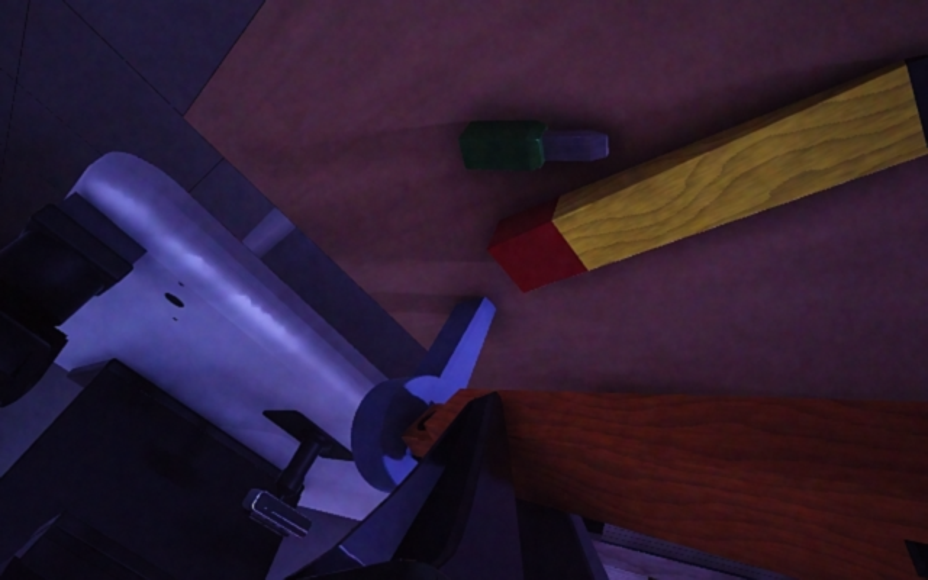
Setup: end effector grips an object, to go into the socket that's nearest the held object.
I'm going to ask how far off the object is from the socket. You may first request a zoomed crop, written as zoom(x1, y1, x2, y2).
zoom(350, 320, 610, 580)
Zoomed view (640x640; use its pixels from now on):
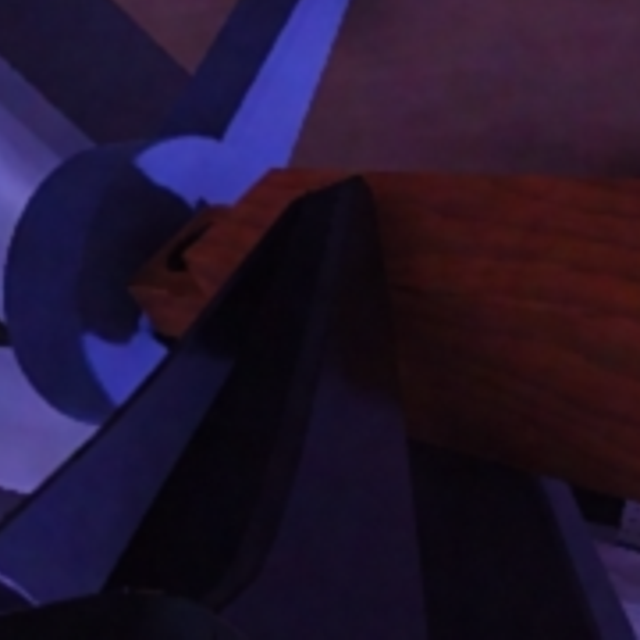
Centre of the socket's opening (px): (197, 281)
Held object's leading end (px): (177, 265)
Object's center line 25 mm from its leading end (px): (266, 279)
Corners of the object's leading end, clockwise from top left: (121, 283), (203, 205), (230, 248), (151, 328)
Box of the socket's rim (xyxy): [137, 196, 251, 370]
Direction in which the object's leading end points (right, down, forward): [-0.59, 0.15, 0.79]
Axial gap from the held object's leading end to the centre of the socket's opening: 2 mm
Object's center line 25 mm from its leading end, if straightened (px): (282, 266)
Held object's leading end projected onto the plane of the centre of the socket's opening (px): (170, 265)
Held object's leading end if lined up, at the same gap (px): (204, 281)

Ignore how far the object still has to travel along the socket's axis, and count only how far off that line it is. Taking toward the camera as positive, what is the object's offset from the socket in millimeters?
6 mm

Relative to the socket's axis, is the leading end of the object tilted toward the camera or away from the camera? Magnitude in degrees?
7.2 deg away

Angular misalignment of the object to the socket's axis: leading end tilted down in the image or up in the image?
Up

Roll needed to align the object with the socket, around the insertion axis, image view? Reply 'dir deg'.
ccw 17.8
